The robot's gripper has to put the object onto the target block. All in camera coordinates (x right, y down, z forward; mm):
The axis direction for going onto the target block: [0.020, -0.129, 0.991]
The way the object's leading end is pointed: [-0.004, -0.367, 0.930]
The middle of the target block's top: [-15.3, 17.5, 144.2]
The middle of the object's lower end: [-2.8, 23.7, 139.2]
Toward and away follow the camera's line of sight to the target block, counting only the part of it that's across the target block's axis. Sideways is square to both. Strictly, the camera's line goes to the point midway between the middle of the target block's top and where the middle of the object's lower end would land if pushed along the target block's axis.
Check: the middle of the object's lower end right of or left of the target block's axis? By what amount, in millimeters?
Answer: Right, 14 mm
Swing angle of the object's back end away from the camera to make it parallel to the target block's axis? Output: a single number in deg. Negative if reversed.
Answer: -13
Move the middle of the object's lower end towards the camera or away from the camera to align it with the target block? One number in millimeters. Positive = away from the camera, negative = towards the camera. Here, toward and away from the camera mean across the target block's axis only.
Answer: -2
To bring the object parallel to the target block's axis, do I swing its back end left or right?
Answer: Left
